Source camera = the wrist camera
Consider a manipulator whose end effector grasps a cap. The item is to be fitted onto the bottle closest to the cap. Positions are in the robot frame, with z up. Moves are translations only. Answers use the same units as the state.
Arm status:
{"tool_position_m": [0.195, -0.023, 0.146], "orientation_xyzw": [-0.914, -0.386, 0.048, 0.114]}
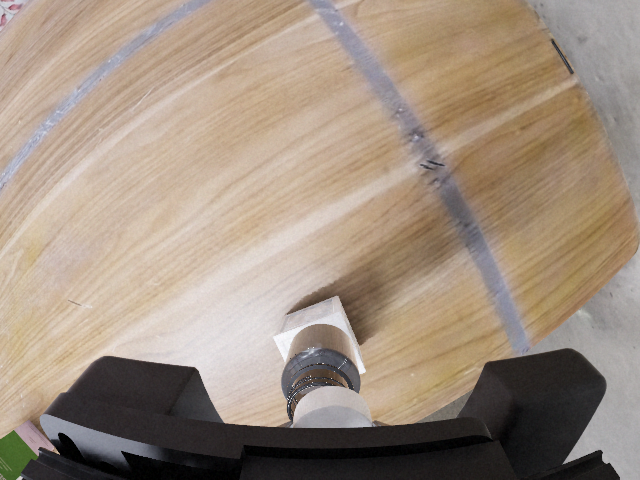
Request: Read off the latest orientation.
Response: [-0.914, -0.386, 0.048, 0.114]
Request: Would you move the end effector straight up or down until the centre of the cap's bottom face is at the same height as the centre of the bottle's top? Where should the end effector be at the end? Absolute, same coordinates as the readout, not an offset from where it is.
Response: [0.195, -0.023, 0.142]
